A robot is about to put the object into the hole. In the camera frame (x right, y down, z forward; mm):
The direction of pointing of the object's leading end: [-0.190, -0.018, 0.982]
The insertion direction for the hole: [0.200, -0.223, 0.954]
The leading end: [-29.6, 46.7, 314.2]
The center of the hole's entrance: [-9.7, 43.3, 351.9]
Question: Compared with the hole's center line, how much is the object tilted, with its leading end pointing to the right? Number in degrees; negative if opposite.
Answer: -22

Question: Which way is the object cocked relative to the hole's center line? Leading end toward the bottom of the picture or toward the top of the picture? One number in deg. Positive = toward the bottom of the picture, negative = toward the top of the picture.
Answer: +12

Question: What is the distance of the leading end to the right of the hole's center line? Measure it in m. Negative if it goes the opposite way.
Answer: -0.012

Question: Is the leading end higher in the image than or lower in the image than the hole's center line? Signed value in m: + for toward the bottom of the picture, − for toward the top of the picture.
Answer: -0.005
